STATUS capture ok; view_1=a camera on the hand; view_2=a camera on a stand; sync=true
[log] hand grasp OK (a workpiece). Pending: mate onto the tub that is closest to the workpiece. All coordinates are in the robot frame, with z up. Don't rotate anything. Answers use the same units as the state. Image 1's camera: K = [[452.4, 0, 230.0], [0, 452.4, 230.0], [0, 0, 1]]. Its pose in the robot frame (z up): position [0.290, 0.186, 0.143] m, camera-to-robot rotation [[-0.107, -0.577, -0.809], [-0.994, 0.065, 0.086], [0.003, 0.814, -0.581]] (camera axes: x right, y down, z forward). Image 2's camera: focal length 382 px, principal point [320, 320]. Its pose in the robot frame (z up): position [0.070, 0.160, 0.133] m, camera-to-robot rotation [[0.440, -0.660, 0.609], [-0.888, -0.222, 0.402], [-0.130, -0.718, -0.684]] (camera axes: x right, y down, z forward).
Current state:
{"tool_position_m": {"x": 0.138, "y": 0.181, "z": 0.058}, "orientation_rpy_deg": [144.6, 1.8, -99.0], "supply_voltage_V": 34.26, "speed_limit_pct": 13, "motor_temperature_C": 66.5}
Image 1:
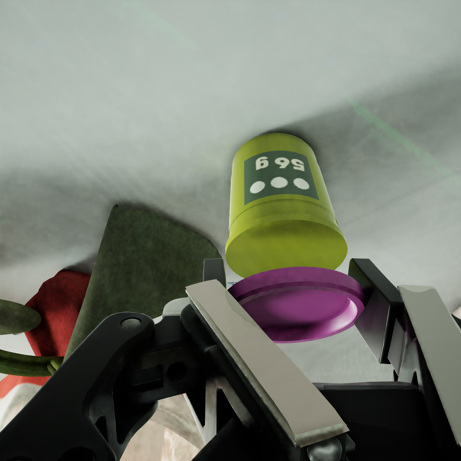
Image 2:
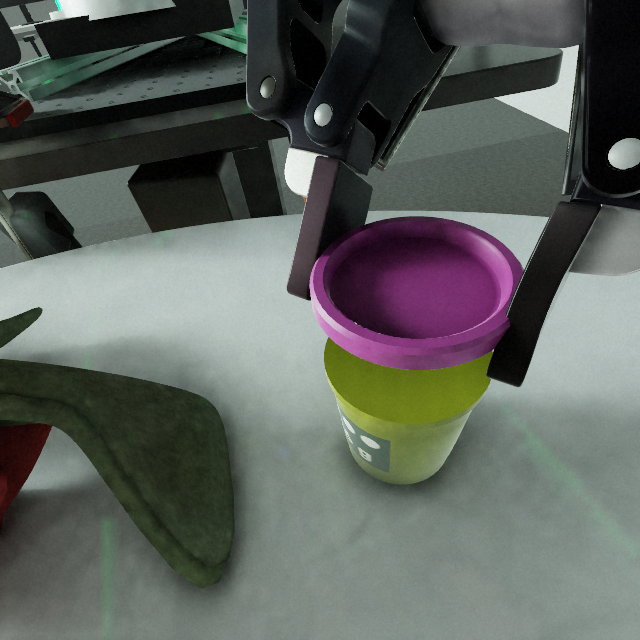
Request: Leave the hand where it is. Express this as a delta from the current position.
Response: {"x": 0.000, "y": 0.000, "z": 0.000}
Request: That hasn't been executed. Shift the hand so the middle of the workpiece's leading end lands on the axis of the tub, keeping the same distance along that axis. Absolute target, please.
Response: {"x": 0.136, "y": 0.181, "z": 0.058}
